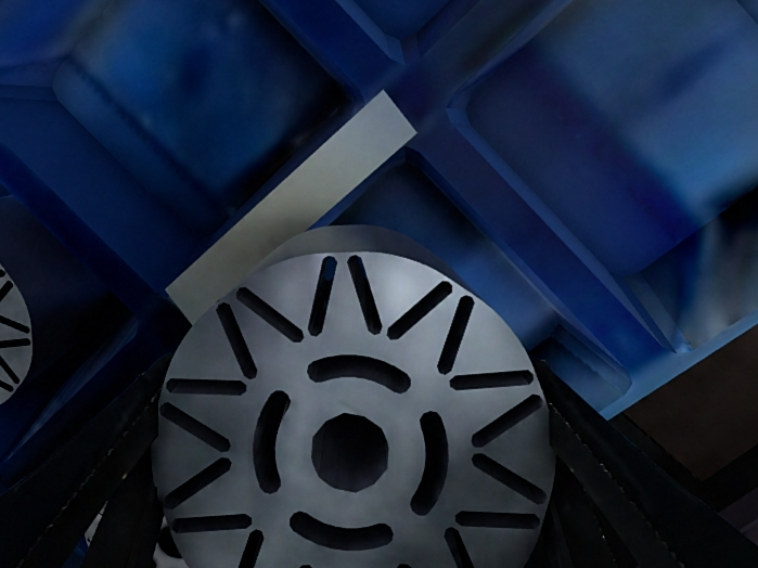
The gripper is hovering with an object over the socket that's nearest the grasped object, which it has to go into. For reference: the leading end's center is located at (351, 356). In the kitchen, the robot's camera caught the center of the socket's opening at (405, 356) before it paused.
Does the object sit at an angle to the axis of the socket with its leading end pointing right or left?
left
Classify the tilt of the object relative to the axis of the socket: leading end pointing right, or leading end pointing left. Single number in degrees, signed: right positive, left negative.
-4.7
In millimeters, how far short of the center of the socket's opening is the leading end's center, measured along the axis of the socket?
22.8 mm
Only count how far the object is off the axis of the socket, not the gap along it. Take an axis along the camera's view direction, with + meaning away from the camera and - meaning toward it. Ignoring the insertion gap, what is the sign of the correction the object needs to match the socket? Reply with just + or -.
+
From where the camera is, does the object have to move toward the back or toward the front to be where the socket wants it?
back
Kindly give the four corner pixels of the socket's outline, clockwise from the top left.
(194, 332), (405, 136), (642, 384), (405, 539)
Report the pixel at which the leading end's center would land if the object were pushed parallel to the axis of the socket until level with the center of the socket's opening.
(358, 315)
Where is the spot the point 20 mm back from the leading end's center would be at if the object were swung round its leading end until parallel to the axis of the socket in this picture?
(343, 408)
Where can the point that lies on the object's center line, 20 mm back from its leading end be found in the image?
(351, 394)
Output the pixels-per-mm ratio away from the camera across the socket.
2.7
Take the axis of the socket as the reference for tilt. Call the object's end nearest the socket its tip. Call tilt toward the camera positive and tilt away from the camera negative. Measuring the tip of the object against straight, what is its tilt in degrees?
-10.9°
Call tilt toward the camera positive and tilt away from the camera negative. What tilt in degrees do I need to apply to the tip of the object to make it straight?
+10.9°
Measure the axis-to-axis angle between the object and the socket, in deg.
11.8
